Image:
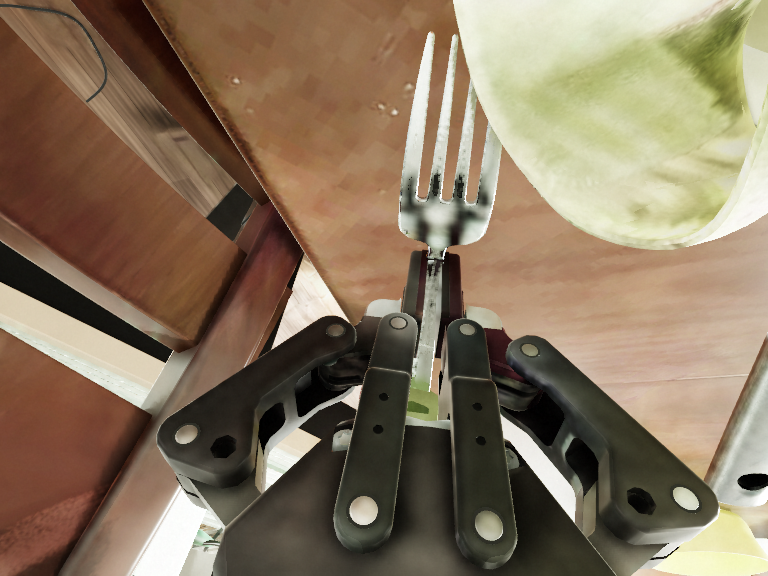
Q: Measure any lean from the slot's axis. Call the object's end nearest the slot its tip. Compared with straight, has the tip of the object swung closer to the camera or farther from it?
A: farther
